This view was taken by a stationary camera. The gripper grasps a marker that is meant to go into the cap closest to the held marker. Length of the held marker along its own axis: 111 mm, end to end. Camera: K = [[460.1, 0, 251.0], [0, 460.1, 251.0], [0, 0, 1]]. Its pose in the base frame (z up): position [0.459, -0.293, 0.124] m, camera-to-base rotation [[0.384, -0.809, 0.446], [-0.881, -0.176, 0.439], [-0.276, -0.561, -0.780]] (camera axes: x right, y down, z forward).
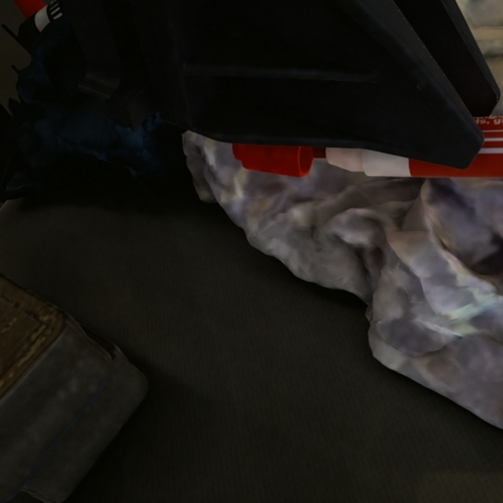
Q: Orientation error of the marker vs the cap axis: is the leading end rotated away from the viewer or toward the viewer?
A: Away

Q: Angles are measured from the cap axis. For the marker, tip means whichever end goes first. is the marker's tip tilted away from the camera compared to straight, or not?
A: yes

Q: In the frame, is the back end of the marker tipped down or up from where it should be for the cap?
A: up

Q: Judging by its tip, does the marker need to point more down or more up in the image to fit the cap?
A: up

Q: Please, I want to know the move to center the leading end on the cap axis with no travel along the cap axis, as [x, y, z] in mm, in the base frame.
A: [0.2, 0.1, -1.6]

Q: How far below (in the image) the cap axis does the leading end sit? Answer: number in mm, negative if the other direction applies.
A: -1.0

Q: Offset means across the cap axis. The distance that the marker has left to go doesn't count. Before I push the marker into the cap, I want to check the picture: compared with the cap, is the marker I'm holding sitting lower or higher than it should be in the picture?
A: higher

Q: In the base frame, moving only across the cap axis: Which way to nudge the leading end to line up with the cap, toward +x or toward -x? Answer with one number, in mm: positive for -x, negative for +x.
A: -0.2

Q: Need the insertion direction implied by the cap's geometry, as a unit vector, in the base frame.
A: [0.00, 1.00, 0.03]

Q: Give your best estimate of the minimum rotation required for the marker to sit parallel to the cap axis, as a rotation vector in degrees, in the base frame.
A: [7, 0, -2]

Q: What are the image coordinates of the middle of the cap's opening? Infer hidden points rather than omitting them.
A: (306, 152)

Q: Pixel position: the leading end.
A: (313, 150)

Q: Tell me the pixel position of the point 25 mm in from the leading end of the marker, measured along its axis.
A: (388, 149)

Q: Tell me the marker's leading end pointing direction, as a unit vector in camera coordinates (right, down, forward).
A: [-0.86, -0.09, 0.49]

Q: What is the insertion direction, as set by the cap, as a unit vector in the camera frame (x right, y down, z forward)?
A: [-0.89, -0.19, 0.41]

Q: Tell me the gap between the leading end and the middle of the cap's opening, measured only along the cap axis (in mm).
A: 2.8 mm

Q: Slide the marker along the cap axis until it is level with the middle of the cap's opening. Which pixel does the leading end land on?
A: (306, 149)

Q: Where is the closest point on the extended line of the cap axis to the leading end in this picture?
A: (314, 153)
